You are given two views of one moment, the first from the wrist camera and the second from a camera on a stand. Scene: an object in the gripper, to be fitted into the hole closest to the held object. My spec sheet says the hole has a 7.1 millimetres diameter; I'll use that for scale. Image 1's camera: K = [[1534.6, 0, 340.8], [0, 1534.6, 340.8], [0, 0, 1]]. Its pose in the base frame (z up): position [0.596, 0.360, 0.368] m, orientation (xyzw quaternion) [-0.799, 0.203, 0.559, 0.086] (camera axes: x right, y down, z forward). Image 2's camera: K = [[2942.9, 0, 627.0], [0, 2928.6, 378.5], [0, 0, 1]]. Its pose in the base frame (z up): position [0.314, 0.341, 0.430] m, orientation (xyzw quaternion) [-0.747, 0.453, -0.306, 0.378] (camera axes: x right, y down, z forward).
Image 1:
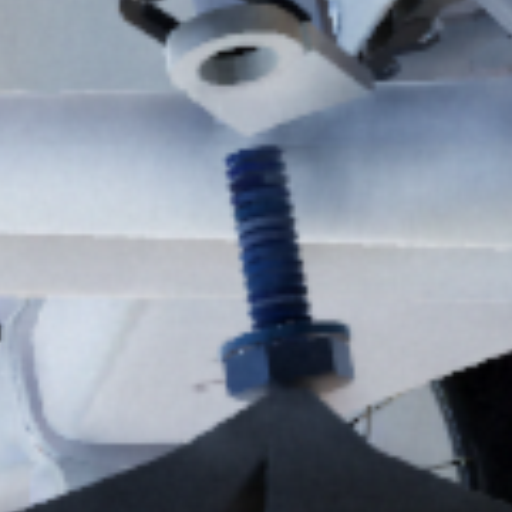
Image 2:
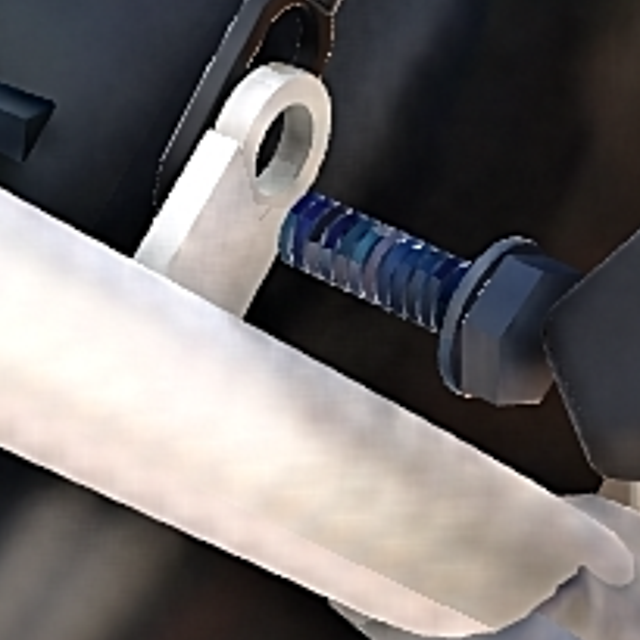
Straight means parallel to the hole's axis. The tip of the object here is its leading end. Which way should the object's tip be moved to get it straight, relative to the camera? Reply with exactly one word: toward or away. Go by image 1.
away
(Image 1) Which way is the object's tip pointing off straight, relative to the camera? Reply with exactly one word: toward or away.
toward
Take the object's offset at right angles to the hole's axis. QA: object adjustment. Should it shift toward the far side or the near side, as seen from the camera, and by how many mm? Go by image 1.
Near side, 6.4 mm
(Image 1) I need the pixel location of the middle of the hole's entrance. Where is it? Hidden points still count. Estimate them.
(238, 66)
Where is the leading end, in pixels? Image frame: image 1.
(253, 157)
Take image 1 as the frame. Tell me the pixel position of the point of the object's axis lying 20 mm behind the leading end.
(289, 370)
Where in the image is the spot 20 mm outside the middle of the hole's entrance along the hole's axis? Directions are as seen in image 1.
(276, 278)
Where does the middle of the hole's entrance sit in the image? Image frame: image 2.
(284, 149)
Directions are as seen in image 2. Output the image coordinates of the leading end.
(303, 228)
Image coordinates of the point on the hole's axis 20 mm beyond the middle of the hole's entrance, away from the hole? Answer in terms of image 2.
(509, 234)
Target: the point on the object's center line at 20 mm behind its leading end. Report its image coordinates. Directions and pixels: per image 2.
(522, 330)
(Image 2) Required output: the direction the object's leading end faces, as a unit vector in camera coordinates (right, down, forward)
[-0.82, -0.38, 0.43]
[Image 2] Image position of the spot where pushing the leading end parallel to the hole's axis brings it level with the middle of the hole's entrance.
(235, 202)
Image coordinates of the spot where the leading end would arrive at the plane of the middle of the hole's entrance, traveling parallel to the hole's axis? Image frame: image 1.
(242, 97)
